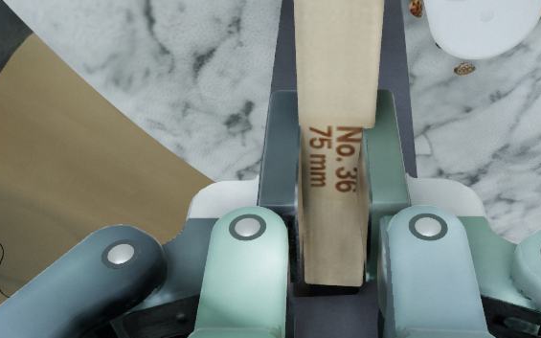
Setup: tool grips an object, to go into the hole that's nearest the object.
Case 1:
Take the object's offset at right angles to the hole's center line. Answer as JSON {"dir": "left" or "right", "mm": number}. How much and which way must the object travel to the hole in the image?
{"dir": "left", "mm": 2.4}
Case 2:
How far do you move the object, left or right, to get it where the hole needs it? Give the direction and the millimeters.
2.4 mm left
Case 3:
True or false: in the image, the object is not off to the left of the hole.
True
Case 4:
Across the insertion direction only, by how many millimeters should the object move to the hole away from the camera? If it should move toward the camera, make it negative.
+3.7 mm
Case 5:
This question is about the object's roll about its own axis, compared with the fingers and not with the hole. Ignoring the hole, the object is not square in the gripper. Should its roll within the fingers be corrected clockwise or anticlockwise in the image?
Anticlockwise
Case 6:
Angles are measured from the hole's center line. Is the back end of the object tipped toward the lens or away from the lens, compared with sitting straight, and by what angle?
Away from the lens, 7.0°
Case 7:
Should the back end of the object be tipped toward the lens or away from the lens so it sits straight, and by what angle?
Toward the lens, 7.0°
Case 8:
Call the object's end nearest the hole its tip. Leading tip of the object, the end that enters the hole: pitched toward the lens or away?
Toward the lens
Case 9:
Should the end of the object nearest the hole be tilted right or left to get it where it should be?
right
